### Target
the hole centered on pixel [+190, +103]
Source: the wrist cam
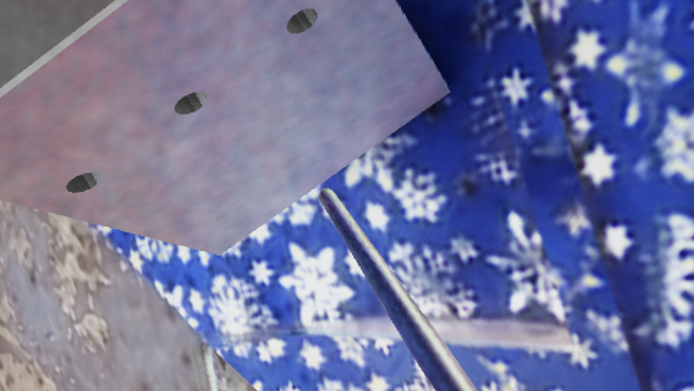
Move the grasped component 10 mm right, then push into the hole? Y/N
No. That move goes the wrong way. Tilt the grasped component's rear end 6° away from the camera, pivoting on its leading end. Shift the grasped component 10 mm left. Then guide it straight in.
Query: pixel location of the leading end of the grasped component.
(321, 188)
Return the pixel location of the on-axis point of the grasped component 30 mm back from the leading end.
(430, 351)
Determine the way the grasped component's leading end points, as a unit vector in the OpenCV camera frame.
[-0.55, -0.80, 0.25]
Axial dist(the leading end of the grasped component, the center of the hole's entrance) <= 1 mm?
No
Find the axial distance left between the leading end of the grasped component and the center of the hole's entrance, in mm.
22 mm
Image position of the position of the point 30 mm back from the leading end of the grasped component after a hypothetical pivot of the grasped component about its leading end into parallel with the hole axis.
(428, 357)
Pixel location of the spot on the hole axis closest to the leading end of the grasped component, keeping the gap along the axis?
(264, 223)
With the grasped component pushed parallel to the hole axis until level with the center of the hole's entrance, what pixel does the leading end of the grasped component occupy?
(247, 71)
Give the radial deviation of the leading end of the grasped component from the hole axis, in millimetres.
10 mm
